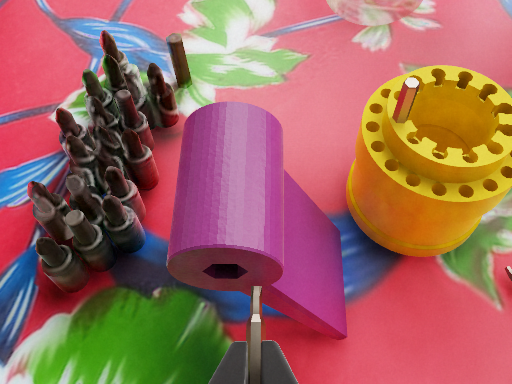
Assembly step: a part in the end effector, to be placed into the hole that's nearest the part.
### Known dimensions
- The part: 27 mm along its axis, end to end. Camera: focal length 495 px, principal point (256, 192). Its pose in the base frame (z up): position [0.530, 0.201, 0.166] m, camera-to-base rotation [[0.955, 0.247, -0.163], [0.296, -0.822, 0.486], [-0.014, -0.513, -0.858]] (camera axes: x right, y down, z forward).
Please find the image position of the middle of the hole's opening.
(225, 271)
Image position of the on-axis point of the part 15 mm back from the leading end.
(255, 350)
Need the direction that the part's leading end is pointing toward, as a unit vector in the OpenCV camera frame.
[0.01, -0.87, 0.49]
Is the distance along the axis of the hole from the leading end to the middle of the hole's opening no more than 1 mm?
yes
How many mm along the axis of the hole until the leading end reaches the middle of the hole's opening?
1 mm
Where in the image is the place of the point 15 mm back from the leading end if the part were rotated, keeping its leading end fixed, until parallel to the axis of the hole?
(254, 350)
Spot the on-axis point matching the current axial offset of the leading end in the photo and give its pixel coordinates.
(225, 273)
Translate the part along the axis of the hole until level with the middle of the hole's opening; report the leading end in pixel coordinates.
(256, 284)
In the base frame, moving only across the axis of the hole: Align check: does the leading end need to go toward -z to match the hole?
no
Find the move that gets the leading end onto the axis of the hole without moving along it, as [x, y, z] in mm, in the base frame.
[-6.7, -1.9, 7.7]
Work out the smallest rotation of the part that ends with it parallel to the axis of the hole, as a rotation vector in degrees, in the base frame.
[-1, 0, -1]
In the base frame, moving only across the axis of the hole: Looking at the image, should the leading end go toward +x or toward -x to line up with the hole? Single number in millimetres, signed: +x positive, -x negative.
-7
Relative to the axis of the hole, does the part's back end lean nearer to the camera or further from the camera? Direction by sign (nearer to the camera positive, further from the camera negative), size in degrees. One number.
-1
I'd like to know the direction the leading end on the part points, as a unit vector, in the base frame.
[-0.28, 0.96, 0.02]
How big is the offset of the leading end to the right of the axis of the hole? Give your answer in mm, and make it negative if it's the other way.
+7
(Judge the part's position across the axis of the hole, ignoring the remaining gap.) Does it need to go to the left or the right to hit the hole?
left
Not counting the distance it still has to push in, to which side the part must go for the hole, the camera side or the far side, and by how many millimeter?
To the camera side, 7 mm.
